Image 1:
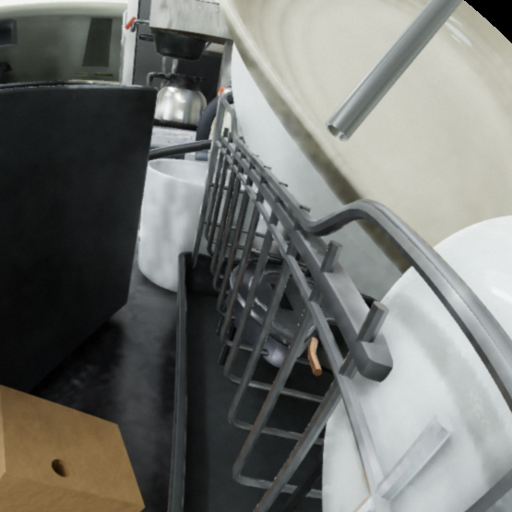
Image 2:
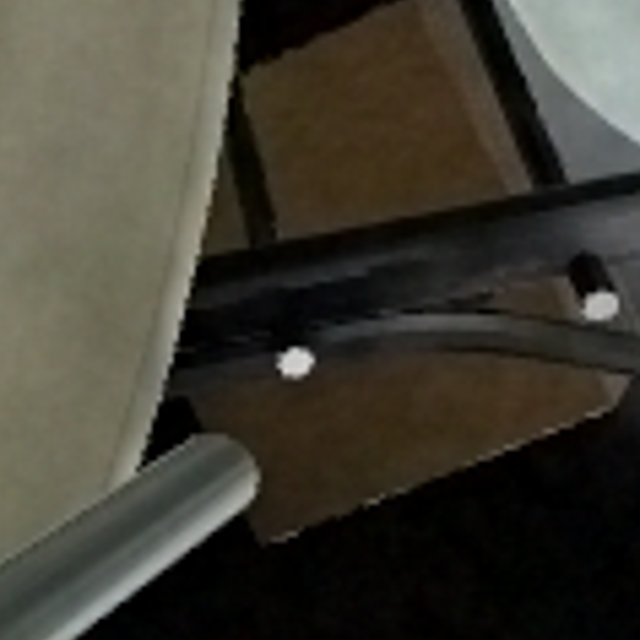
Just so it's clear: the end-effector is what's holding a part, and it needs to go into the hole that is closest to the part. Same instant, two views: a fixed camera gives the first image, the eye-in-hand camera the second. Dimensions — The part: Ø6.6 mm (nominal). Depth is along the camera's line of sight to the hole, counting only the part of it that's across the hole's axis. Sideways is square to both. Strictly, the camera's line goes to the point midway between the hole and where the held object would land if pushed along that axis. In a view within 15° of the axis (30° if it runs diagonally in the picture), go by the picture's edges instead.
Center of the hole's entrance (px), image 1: (61, 468)
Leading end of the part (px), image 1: (336, 131)
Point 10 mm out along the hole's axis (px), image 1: (77, 447)
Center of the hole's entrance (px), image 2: (466, 276)
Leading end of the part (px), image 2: (213, 476)
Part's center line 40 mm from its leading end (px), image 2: (50, 590)
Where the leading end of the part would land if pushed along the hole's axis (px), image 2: (452, 256)
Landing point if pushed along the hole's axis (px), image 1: (68, 469)
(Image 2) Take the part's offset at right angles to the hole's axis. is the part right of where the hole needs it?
no
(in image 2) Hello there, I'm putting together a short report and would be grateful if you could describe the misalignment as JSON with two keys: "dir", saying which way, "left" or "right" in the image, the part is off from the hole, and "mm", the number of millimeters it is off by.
{"dir": "left", "mm": 2}
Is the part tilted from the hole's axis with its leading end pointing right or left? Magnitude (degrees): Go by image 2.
Right, 2 degrees
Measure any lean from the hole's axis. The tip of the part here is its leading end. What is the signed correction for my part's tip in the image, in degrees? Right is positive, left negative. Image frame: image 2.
-2°
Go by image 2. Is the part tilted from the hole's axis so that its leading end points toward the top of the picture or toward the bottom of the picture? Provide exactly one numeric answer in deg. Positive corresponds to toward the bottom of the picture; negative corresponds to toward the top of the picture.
+1
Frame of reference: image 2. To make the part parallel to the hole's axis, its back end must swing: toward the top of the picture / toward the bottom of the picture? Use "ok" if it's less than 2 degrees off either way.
ok
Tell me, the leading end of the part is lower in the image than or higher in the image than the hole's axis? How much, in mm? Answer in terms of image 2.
Higher, 2 mm
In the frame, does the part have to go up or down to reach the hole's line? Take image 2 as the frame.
It has to go down in the frame.
